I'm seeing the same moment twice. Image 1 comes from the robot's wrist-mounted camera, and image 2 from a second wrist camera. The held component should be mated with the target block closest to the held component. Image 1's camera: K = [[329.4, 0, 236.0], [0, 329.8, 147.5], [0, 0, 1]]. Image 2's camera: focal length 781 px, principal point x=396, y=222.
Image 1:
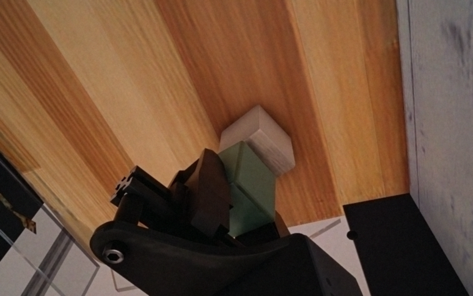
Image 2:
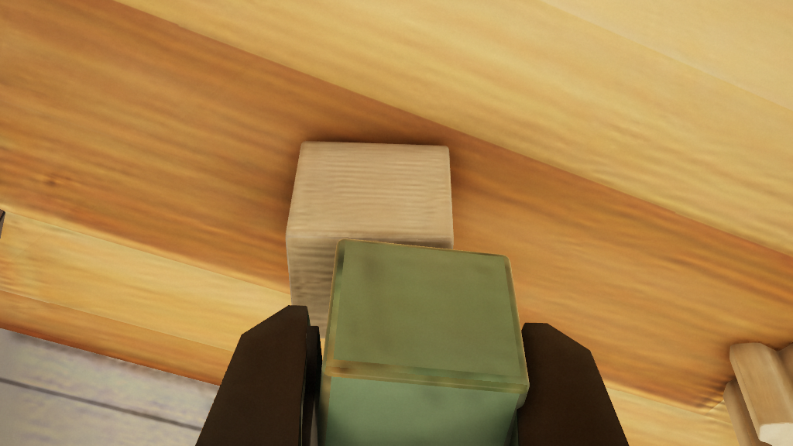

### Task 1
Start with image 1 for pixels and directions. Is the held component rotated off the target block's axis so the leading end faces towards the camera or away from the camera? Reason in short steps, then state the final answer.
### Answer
If it were straight, the held component would be seen about 38° from end-on
It's seen about 43° from end-on
Its back end leans 43 - 38 = 5° away from the camera, so its leading end points towards the camera
Final answer: Towards
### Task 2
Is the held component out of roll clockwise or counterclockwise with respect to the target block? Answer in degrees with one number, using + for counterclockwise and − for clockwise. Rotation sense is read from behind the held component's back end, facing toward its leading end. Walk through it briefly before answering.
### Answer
Across its leading end, its midline runs from x=213, y=181 to x=260, y=158
Matched to the target block, that would run from x=215, y=183 to x=259, y=157
So it's rolled about 5° clockwise
Final answer: -5
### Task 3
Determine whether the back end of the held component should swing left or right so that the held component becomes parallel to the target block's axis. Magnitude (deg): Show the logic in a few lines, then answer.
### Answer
Leading end at x=236, y=170
20 mm back along its center line: x=231, y=200
If it were straight, that would be at x=234, y=197
The difference has a component of 3.1 px left
At about 2.19 px/mm, that's 3.1 / 2.19 = 1.4 mm
Its back end leans asin(1.4 / 20) = 4° that way, so its leading end points right
Final answer: Right, 4°
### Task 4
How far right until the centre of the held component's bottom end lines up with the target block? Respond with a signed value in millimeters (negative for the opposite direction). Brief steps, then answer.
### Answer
Leading end at x=236, y=170, target block at x=256, y=163
Gap along the axis ≈ 8.7 mm
Pushed straight on, it lands at x=237, y=160
Its miss has a component of 19.6 px left
Scale that way ≈ 1.89 px/mm
Offset = 19.6 / 1.89 = 10.4 mm
Final answer: 10.4
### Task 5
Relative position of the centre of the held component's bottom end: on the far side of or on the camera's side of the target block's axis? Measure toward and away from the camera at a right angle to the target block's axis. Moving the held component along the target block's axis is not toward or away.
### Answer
Camera's side
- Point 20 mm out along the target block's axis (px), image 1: x=257, y=188
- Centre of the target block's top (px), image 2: x=368, y=294
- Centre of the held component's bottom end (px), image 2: x=413, y=308
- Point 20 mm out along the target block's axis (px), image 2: x=364, y=382
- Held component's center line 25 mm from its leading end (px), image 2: x=412, y=423
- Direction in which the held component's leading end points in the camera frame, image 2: [0.02, -0.61, 0.80]
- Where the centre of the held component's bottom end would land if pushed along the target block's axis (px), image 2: x=413, y=272
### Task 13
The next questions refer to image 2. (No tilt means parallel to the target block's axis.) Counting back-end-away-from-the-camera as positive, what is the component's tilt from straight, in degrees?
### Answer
-6 degrees
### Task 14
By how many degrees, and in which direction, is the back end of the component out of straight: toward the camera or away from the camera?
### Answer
6°, toward the camera
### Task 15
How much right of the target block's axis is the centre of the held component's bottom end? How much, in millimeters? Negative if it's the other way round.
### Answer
8.2
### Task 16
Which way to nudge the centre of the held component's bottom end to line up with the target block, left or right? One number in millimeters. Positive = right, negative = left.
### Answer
-8.2
